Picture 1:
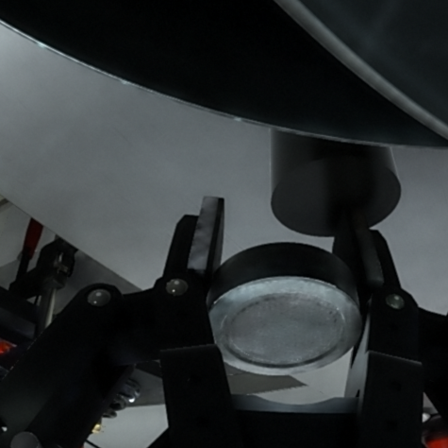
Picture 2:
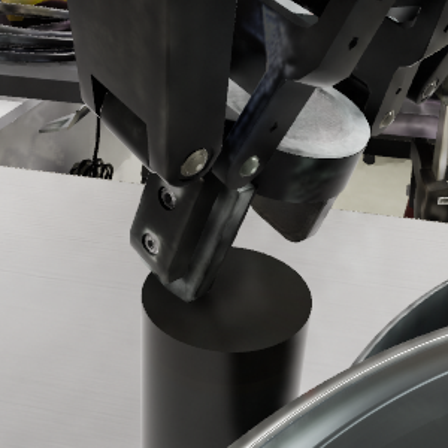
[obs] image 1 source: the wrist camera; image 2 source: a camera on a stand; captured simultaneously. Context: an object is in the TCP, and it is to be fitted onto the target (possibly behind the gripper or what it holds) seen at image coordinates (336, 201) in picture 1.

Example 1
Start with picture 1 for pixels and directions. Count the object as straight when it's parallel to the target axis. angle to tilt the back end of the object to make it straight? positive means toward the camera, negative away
-15°
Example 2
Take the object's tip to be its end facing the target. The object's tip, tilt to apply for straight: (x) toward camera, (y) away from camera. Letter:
x
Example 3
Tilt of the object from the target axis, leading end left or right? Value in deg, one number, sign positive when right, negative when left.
-1
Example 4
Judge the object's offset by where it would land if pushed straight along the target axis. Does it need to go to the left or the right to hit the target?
right
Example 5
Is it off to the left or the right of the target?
left
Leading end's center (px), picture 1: (281, 297)
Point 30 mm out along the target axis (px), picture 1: (348, 288)
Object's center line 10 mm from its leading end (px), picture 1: (283, 325)
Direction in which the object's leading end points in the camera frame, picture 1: [-0.04, -0.65, 0.76]
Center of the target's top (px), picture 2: (225, 291)
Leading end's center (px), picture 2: (269, 148)
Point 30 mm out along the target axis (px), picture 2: (233, 177)
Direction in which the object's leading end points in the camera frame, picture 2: [-0.26, 0.80, 0.53]
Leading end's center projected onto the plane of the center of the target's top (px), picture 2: (259, 256)
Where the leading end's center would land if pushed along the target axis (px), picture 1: (277, 207)
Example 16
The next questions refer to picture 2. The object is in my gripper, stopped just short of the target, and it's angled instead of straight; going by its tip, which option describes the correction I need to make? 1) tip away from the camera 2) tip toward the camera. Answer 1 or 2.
2
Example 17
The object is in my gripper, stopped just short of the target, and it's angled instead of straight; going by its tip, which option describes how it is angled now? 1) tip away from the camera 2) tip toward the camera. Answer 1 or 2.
1
